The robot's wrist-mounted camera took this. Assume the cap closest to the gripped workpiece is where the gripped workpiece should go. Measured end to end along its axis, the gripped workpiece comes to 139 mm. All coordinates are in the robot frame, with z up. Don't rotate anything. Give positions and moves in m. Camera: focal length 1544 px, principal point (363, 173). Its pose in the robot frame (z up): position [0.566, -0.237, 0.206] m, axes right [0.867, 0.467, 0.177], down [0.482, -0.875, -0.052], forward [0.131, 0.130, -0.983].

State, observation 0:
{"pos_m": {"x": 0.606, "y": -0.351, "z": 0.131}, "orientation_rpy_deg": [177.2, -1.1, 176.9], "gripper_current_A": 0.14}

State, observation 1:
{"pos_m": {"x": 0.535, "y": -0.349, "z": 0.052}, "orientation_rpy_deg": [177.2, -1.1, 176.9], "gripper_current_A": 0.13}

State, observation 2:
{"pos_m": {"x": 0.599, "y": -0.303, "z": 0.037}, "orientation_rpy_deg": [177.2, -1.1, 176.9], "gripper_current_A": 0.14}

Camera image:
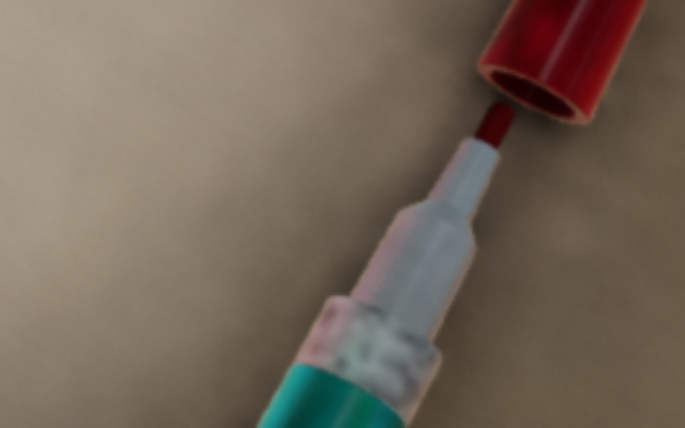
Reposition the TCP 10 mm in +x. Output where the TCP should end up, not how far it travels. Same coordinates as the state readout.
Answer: {"x": 0.609, "y": -0.303, "z": 0.037}
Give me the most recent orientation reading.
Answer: [177.2, -1.1, 176.9]
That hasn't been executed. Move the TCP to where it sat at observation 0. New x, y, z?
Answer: {"x": 0.606, "y": -0.351, "z": 0.131}
